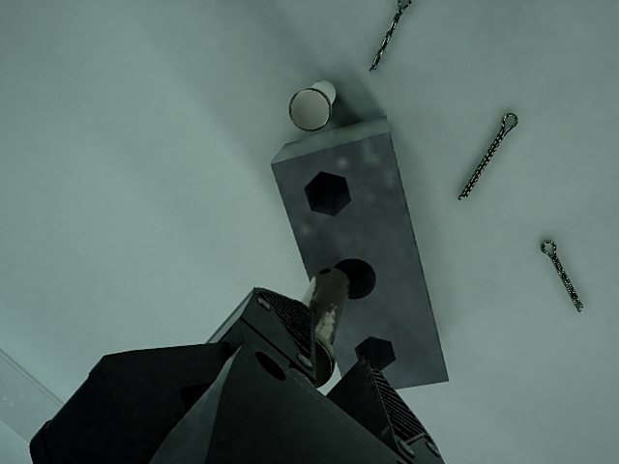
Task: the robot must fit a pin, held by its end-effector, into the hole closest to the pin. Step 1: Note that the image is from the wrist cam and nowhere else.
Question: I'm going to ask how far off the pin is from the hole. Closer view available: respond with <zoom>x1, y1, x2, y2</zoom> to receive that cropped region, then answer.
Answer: <zoom>220, 200, 390, 370</zoom>
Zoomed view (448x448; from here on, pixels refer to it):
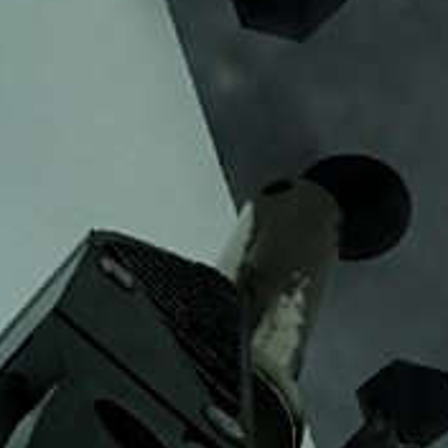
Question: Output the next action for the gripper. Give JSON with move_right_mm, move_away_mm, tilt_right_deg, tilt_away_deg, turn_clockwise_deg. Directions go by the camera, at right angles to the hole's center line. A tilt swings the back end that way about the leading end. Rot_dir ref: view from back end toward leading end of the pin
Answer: {"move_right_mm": 10.5, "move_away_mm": 3.1, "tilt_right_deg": 7, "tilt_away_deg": 1, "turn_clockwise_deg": 0}
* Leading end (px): x=294, y=223
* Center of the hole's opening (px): x=351, y=208
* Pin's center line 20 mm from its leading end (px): x=272, y=274
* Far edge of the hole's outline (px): x=344, y=260
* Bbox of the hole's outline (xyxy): [291, 154, 411, 261]
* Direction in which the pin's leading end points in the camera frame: [0.23, -0.34, 0.91]
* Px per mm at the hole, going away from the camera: 4.5
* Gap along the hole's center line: 14.4 mm
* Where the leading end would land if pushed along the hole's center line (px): x=299, y=188
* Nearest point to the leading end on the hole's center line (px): x=348, y=244
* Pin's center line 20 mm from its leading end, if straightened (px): x=285, y=279
